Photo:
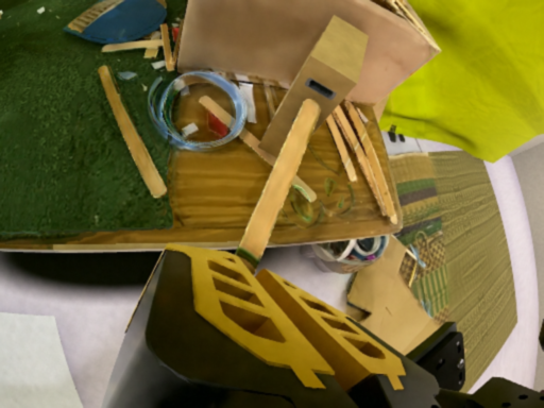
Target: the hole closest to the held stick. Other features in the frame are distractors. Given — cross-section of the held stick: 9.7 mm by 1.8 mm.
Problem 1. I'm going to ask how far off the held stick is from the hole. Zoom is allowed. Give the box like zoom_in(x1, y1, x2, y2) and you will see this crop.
zoom_in(250, 60, 360, 170)
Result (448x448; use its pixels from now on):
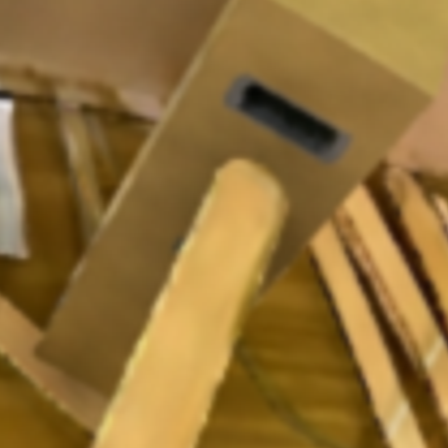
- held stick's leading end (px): [262, 169]
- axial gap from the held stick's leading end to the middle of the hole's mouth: 5 mm
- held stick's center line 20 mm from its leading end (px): [209, 293]
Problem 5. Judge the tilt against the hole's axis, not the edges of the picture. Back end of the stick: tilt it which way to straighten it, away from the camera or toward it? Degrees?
Toward the camera, 6°
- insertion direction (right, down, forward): [0.35, -0.84, 0.41]
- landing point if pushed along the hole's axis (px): [273, 143]
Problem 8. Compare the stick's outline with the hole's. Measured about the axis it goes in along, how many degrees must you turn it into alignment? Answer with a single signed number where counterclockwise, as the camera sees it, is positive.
+9 degrees
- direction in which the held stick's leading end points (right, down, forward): [0.37, -0.88, 0.31]
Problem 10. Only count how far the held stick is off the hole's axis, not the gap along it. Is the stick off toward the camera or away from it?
away
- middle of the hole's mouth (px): [287, 119]
